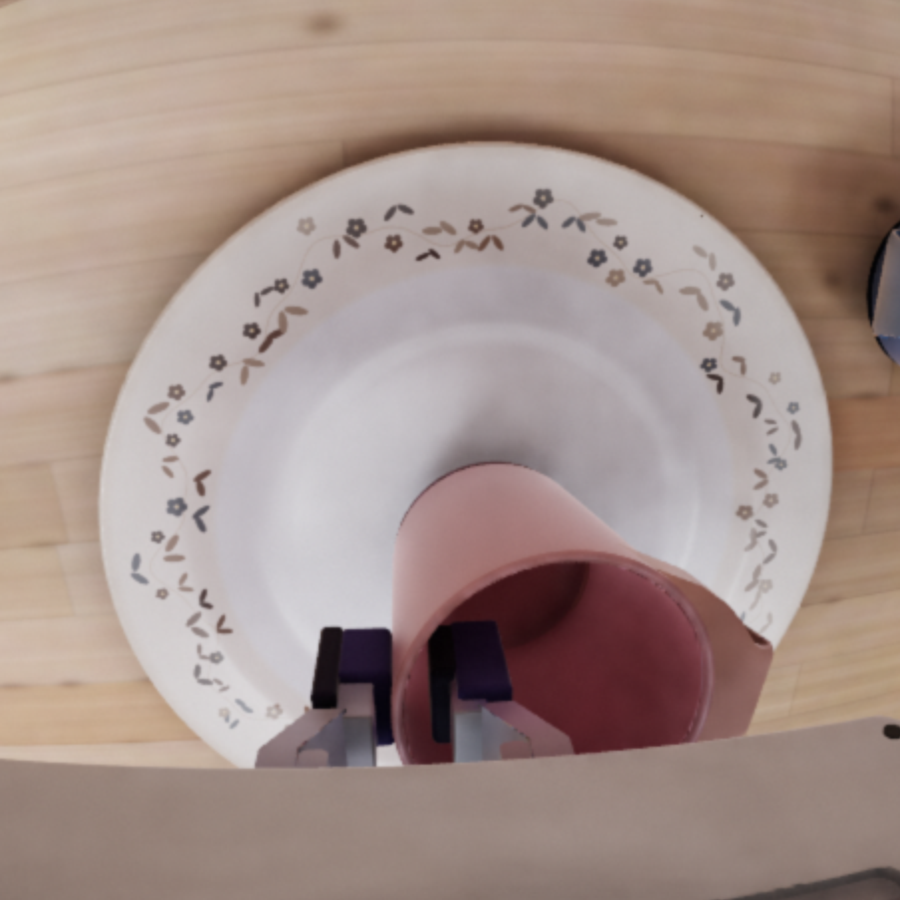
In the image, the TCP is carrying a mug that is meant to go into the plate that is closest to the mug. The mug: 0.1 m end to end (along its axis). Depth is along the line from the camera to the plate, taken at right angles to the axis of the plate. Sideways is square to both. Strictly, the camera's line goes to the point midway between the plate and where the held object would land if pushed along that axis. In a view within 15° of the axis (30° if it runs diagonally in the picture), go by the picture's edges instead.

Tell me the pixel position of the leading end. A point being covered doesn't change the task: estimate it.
(491,556)
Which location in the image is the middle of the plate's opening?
(492,553)
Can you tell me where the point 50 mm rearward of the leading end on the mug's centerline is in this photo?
(519,618)
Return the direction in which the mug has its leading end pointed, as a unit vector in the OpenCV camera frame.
[-0.08, -0.28, 0.96]
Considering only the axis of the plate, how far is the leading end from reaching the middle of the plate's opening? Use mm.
6 mm
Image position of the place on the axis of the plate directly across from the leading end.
(495,562)
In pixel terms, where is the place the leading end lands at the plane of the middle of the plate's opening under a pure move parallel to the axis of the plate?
(487,547)
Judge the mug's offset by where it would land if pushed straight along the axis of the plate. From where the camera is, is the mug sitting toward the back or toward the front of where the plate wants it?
front
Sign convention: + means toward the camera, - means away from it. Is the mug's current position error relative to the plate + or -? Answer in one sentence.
The error is +.
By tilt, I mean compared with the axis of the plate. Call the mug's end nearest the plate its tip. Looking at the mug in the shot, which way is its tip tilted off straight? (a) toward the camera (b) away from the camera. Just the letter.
b
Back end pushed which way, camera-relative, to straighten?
Away from the camera.
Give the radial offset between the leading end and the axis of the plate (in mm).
3 mm
